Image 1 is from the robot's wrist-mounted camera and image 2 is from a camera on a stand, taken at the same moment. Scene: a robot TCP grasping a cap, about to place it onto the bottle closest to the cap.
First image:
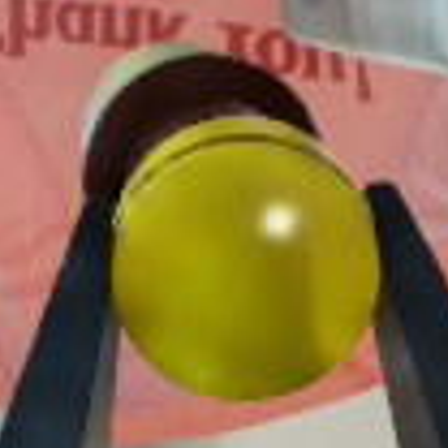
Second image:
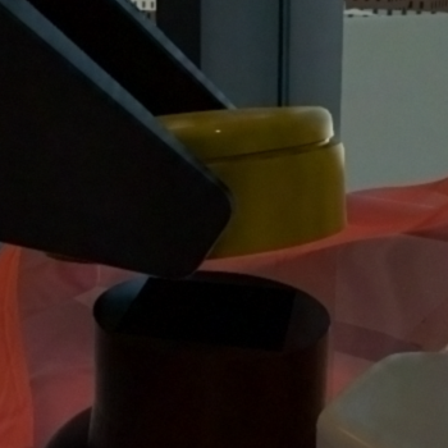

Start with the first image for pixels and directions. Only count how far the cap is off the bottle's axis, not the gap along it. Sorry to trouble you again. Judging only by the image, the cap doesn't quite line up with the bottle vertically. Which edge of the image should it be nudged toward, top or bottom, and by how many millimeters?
Top, 2.5 mm

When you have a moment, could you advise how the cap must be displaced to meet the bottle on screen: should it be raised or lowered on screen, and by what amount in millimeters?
Raised, 2.5 mm

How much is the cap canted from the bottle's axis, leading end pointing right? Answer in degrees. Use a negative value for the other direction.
6

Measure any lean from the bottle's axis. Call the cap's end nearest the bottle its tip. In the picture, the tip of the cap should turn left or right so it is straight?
left

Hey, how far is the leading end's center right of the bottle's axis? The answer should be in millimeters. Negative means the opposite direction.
0.6

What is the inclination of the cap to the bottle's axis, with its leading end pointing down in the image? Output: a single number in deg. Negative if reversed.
-9

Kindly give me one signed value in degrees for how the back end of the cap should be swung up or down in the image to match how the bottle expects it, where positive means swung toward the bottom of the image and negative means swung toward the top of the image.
-9°
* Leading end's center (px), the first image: (240, 236)
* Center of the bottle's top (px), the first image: (226, 206)
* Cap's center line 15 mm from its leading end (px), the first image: (246, 280)
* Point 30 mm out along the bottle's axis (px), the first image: (260, 257)
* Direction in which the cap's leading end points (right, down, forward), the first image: [-0.01, -0.16, 0.99]
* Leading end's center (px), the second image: (190, 234)
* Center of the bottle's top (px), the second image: (208, 309)
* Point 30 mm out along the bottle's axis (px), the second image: (211, 89)
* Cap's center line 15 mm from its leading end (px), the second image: (178, 122)
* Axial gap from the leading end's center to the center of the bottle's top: 10.5 mm
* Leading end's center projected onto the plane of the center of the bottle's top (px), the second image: (189, 308)
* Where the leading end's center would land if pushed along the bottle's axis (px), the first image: (229, 220)
